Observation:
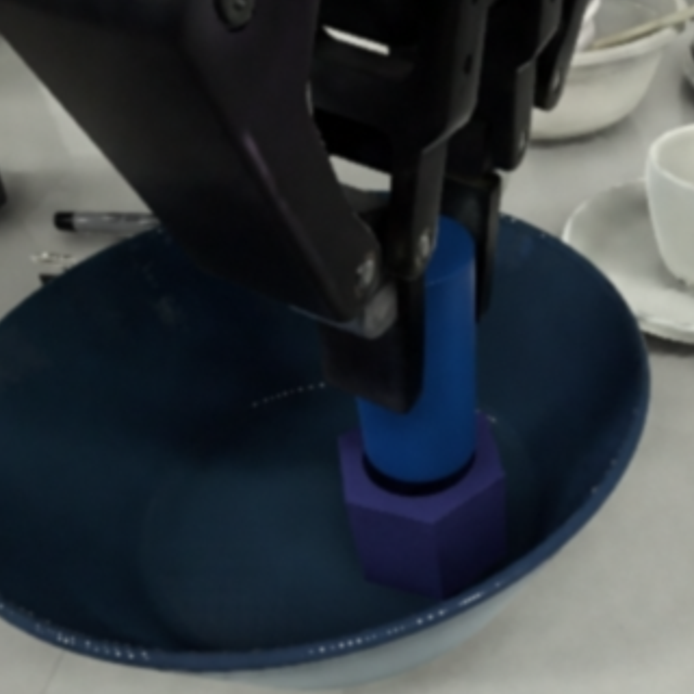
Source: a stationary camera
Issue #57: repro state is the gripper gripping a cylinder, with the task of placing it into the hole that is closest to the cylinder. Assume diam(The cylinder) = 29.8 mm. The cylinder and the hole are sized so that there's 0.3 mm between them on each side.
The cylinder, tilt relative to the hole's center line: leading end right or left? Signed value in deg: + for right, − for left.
-1.9
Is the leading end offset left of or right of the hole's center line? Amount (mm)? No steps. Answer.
1 mm right
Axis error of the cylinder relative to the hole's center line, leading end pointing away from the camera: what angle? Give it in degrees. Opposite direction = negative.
1.6
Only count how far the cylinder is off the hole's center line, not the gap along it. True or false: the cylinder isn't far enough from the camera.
False
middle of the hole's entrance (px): (419,454)
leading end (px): (420,441)
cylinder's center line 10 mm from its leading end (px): (418,414)
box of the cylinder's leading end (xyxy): [364, 403, 476, 483]
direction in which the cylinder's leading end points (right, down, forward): [-0.02, 0.66, 0.75]
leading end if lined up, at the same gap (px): (418,447)
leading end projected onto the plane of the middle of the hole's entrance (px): (421,447)
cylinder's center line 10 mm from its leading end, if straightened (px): (417,414)
